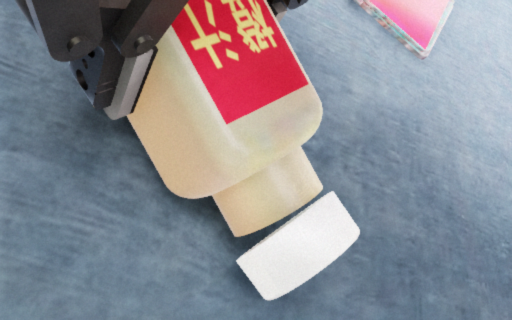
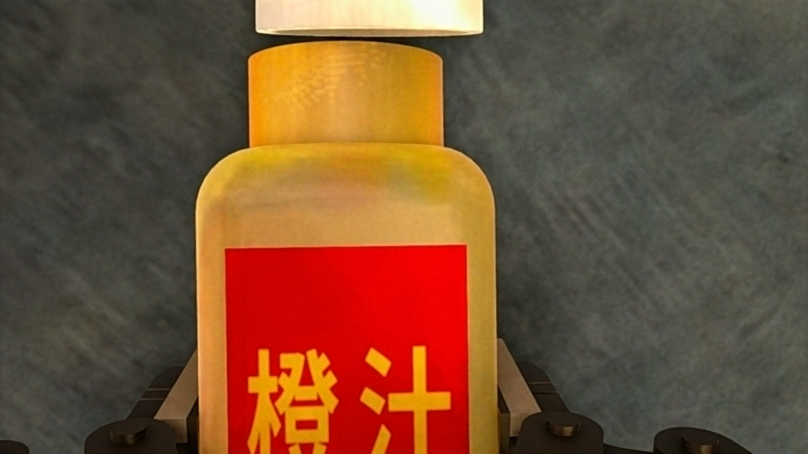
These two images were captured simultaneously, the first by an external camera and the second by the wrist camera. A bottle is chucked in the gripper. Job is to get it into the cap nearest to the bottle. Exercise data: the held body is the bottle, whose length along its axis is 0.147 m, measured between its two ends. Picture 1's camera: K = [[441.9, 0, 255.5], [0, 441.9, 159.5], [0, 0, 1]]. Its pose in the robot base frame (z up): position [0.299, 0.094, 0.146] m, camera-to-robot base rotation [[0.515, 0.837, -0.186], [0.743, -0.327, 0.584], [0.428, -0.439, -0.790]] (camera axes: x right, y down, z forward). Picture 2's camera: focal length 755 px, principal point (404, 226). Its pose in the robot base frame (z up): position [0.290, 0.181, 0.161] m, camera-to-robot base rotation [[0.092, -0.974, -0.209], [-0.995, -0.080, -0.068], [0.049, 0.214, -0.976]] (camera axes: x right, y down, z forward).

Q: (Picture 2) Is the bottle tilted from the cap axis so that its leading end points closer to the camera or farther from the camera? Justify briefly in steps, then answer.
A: If it were straight, the bottle would be seen about 90° from end-on
It's seen about 78° from end-on
Its back end leans 90 - 78 = 12° closer to the camera, so its leading end points farther from the camera
=> farther
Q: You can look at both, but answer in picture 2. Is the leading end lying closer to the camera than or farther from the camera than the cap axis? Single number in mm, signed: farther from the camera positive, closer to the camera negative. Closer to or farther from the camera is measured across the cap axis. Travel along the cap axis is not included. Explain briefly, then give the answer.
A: Picture 2: leading end at (346, 63), cap at (370, 32)
Picture 1: leading end at (278, 210), cap at (284, 225)
Let g be the gap along the axis, d the offset away from picture 2's camera, and s the offset to the right in picture 2
s ≈ -4.3 mm
In picture 2 it looks 5.5 mm out along the axis: 1.0 g + 0.04 d = 5.5
In picture 1 it looks 1.3 mm across the axis (right is positive): -0.57 d - 0.82 s = 1.3
Solving: g = 5.3 mm, d = 3.9 mm
=> 3.9
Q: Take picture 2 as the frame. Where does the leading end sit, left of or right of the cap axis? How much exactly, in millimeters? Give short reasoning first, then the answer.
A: Leading end at (346, 63), cap at (370, 32)
Gap along the axis ≈ 5.3 mm
Pushed straight in, it lands at (345, 33)
Its miss has a component of 24.3 px left
Scale that way ≈ 5.61 px/mm
Offset = 24.3 / 5.61 = 4.3 mm
=> left, 4.3 mm
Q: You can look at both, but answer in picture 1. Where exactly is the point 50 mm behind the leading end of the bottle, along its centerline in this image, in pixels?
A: (207, 83)
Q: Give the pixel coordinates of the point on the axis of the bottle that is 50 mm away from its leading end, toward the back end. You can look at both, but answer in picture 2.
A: (350, 336)
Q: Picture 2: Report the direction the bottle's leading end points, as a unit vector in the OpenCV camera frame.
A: [-0.01, -1.00, -0.01]
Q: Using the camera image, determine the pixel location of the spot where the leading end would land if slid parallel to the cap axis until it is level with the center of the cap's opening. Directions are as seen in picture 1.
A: (287, 222)
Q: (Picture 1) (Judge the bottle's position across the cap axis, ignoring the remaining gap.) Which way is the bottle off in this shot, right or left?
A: It's off to the right.
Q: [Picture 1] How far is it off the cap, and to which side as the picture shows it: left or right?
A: 1.3 mm to the right
